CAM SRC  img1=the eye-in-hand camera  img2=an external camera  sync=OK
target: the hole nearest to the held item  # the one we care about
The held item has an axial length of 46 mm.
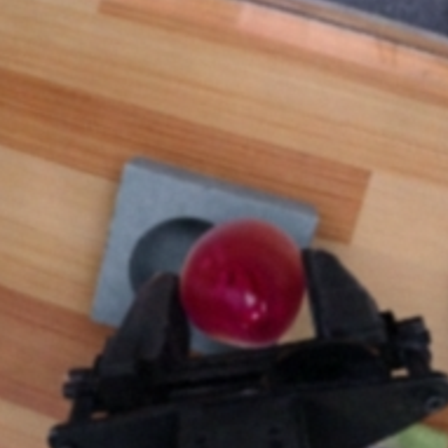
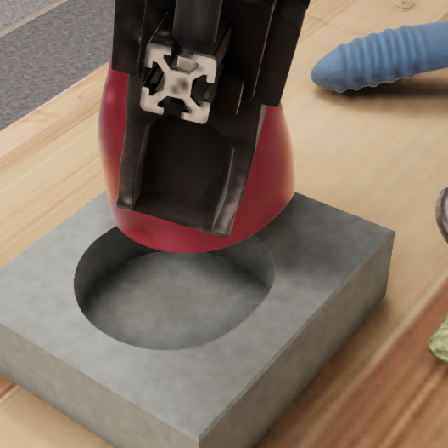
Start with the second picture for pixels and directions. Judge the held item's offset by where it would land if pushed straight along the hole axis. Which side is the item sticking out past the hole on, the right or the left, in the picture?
right
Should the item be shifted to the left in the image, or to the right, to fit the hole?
It should be shifted to the left.
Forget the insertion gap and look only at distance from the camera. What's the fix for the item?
Move it toward the camera.
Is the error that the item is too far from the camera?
Yes
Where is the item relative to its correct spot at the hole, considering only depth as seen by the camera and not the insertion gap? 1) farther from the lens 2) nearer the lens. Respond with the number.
1
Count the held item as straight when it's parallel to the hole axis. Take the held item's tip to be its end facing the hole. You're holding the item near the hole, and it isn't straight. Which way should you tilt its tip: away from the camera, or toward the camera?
away
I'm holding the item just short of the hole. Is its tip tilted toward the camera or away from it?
Toward the camera.
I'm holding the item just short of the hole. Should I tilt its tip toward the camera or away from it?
Away from the camera.
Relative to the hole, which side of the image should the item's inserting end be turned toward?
Left
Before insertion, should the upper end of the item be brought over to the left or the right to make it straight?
right
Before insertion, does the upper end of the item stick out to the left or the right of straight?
left
